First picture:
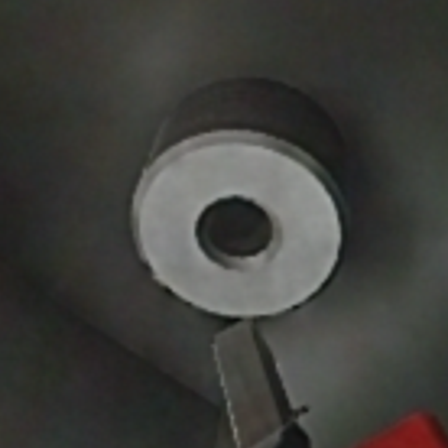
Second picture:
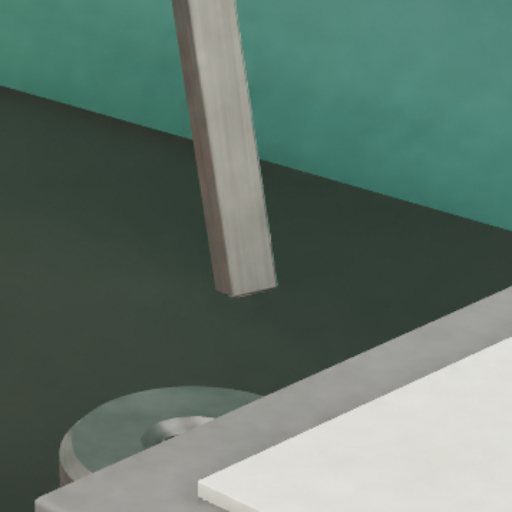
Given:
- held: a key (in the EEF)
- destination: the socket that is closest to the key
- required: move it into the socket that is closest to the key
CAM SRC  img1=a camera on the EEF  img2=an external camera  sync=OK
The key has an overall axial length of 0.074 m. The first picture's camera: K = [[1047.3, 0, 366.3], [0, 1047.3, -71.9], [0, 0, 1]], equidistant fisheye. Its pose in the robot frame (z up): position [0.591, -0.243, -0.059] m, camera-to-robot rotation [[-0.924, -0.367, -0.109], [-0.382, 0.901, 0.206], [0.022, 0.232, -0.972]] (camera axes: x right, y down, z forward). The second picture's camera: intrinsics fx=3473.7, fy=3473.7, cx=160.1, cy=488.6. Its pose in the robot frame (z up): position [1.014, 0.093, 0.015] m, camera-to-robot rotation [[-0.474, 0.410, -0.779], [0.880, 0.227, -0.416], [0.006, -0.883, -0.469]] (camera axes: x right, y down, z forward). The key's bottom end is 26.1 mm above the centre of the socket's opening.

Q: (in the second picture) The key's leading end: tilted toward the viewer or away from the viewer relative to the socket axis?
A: Toward
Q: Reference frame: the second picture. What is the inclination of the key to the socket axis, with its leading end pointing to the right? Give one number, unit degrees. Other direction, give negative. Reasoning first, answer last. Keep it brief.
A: Leading end at (247, 290)
30 mm back along its center line: (219, 104)
If it were straight, that would be at (250, 114)
The difference has a component of 31.6 px to the left
At about 6.44 px/mm, that's 31.6 / 6.44 = 4.9 mm
Its back end leans asin(4.9 / 30) = 9° that way, so its leading end points to the right
Answer: 9
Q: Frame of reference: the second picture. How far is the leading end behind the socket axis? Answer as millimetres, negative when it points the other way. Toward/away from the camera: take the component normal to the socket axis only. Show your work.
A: The second picture: leading end at (247, 290), socket at (195, 441)
The first picture: leading end at (240, 342), socket at (238, 234)
Let g be the gap along the axis, d the offset away from the second picture's camera, and s the offset to the right in the second picture
s ≈ 7.9 mm
In the second picture it looks 23.9 mm out along the axis: 0.89 g + 0.46 d = 23.9
In the first picture it looks 3.6 mm across the axis (right is positive): 0.96 d + 0.28 s = 3.6
Solving: g = 26.1 mm, d = 1.4 mm
Answer: 1.4
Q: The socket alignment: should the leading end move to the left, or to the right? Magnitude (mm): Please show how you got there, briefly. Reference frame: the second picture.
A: Leading end at (247, 290), socket at (195, 441)
Gap along the axis ≈ 26.1 mm
Pushed straight in, it lands at (244, 437)
Its miss has a component of 48.9 px to the right
Scale that way ≈ 6.18 px/mm
Offset = 48.9 / 6.18 = 7.9 mm
Answer: 7.9 mm left
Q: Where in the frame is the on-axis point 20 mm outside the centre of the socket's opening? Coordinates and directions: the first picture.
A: (229, 288)
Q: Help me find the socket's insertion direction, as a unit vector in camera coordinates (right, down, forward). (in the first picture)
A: [-0.02, -0.23, 0.97]
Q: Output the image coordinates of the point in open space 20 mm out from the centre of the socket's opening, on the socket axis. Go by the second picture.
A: (196, 329)
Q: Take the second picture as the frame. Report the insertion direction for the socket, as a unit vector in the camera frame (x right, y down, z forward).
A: [-0.01, 0.88, 0.47]
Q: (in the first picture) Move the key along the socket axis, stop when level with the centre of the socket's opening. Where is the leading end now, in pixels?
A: (251, 267)
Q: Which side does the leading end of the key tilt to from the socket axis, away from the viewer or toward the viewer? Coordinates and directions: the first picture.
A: Away
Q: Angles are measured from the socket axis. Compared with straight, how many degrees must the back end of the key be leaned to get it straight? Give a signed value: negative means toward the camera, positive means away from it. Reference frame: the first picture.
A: +13°
